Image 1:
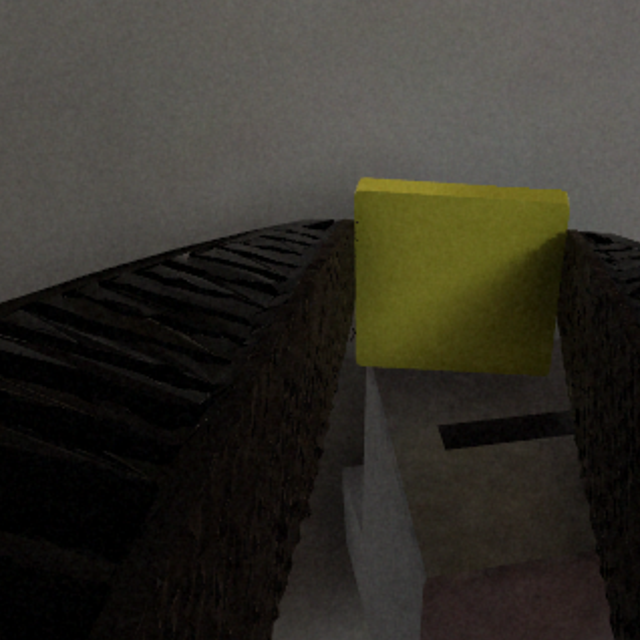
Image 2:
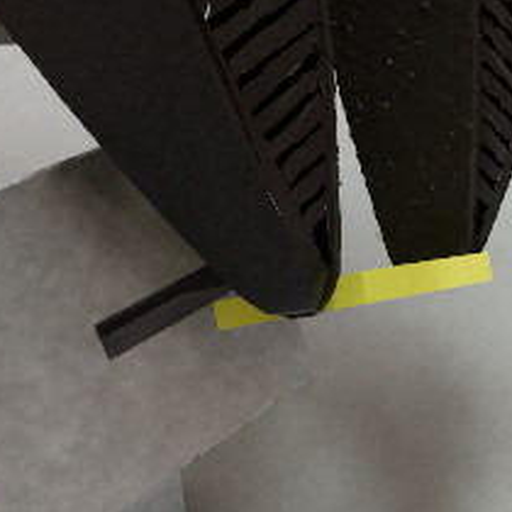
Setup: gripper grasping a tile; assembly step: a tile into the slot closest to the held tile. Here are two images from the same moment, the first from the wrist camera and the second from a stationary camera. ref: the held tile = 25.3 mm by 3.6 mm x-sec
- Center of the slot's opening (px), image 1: (537, 426)
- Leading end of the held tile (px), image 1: (453, 362)
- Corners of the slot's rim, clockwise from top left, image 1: (437, 425), (620, 404), (635, 426), (445, 450)
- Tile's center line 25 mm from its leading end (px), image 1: (463, 192)
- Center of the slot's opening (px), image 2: (176, 302)
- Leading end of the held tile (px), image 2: (282, 304)
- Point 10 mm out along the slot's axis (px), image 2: (225, 292)
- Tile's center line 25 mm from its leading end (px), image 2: (431, 276)
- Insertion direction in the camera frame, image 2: [-0.69, 0.06, 0.72]
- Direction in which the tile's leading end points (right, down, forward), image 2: [-0.70, 0.08, 0.71]
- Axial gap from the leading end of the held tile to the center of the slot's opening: 7.4 mm
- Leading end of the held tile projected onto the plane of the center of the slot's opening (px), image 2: (245, 310)
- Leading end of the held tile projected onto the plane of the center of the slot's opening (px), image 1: (449, 407)
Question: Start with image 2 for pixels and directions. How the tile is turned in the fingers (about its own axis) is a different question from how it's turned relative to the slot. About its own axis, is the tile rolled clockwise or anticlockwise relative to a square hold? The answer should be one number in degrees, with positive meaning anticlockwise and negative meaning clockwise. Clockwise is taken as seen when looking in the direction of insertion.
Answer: -1
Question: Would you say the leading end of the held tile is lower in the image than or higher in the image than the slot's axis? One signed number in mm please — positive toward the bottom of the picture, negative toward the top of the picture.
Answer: 2.8
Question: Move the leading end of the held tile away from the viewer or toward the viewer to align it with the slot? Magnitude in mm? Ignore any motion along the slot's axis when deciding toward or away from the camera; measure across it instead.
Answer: Toward, 11.9 mm
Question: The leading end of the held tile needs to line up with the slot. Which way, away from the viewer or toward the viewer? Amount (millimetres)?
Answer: Toward, 11.9 mm
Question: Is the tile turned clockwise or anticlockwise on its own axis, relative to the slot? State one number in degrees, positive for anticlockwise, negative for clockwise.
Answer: -16
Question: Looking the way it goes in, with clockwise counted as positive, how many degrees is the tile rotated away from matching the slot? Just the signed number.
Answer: +16
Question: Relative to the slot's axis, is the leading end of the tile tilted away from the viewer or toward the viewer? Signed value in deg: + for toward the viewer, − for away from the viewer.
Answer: 1
